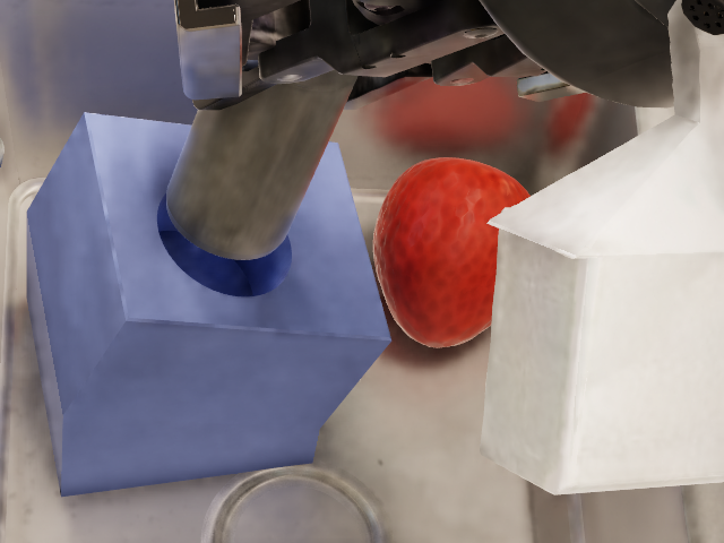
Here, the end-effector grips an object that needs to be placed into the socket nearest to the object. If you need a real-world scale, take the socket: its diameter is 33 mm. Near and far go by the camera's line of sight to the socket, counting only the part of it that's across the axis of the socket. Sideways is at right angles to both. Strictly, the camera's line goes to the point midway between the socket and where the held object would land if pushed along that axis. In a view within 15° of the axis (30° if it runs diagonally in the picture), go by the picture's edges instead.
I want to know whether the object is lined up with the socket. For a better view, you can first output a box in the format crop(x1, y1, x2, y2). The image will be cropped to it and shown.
crop(50, 90, 370, 410)
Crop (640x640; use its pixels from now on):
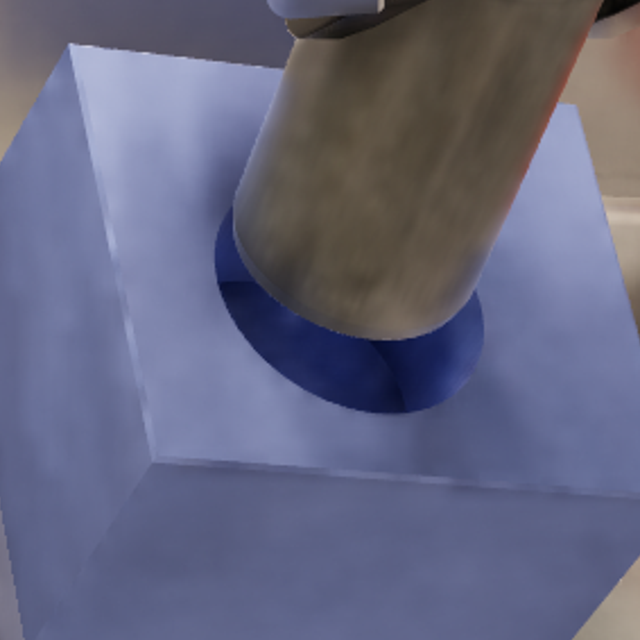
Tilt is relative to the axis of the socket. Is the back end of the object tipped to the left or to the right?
left
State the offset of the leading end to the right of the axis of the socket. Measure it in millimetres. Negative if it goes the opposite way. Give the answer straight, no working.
-2.4
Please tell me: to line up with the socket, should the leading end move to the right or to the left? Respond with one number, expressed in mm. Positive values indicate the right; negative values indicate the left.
2.4
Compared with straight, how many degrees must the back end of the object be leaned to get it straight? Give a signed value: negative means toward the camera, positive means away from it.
-5.8°
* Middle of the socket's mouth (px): (350, 292)
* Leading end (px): (349, 255)
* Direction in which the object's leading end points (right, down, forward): [-0.34, 0.70, 0.62]
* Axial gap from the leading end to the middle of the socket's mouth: 5.2 mm
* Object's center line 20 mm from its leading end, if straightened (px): (422, 147)
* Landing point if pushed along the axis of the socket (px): (330, 282)
